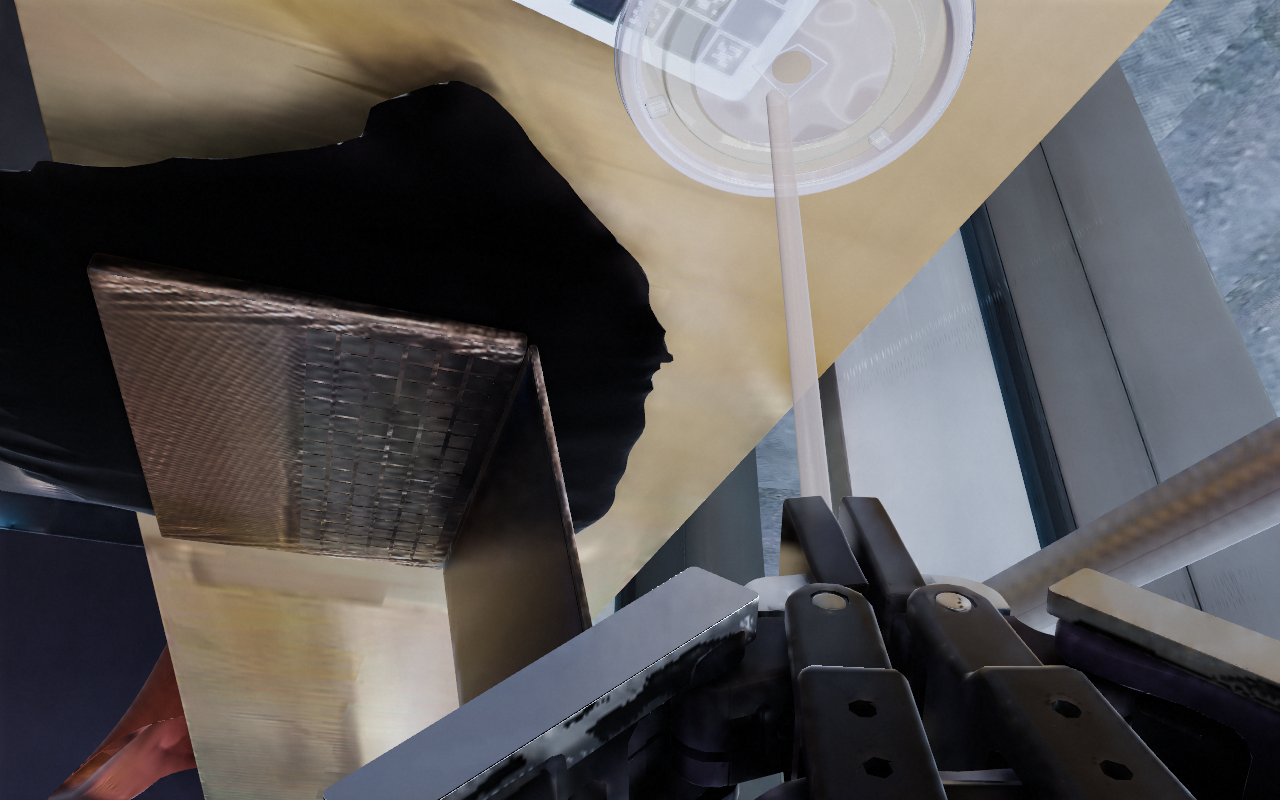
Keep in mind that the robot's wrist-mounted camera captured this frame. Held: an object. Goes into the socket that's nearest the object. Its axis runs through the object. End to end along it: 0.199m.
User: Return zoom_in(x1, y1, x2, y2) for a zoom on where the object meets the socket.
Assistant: zoom_in(650, 0, 870, 220)
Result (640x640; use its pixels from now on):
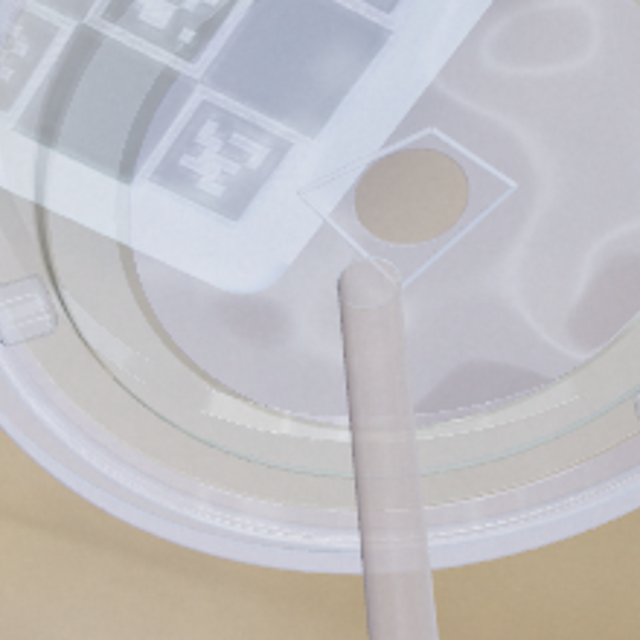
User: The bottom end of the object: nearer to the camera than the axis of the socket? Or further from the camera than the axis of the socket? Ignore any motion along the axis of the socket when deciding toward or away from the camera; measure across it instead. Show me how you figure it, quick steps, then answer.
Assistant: Leading end at [368, 282], socket at [399, 211]
Gap along the axis ≈ 15.1 mm
Pushed straight in, it lands at [356, 182]
Its miss has a component of 37.3 px nearer to the camera
Scale that way ≈ 8.56 px/mm
Offset = 37.3 / 8.56 = 4.4 mm
Answer: nearer
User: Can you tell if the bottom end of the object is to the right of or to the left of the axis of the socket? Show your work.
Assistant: Leading end at [368, 282], socket at [399, 211]
Gap along the axis ≈ 15.1 mm
Pushed straight in, it lands at [356, 182]
Its miss has a component of 39.7 px to the left
Scale that way ≈ 10.39 px/mm
Offset = 39.7 / 10.39 = 3.8 mm
Answer: left
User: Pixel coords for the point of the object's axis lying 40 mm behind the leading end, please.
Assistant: [398, 584]
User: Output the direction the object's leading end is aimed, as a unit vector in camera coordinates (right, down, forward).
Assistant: [0.02, -0.84, 0.55]
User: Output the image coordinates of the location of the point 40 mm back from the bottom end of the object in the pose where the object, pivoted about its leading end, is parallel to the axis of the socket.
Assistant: [405, 583]
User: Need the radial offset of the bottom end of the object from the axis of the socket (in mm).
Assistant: 5.8 mm
